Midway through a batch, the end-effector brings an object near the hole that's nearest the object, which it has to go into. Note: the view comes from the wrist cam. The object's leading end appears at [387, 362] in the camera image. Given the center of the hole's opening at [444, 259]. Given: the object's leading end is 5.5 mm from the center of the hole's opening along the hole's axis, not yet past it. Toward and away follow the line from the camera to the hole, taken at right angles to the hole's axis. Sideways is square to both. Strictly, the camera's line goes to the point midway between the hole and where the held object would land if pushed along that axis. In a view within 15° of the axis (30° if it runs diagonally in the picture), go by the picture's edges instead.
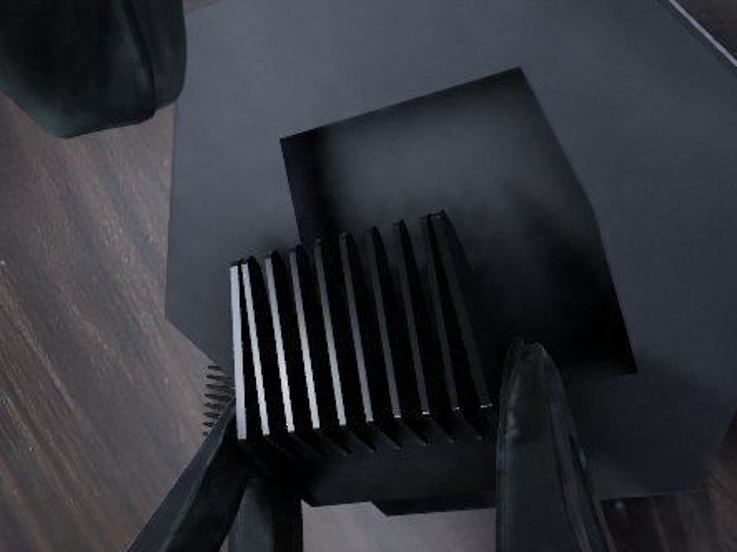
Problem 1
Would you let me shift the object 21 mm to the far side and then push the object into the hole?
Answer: Not yet. That move goes the wrong way. Shift the object 21 mm to the near side. Then guide it straight in.
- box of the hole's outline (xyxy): [256, 57, 639, 413]
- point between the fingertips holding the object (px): [389, 392]
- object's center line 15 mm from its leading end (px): [362, 409]
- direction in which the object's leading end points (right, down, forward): [0.27, -0.37, 0.89]
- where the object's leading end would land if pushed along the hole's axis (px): [395, 346]
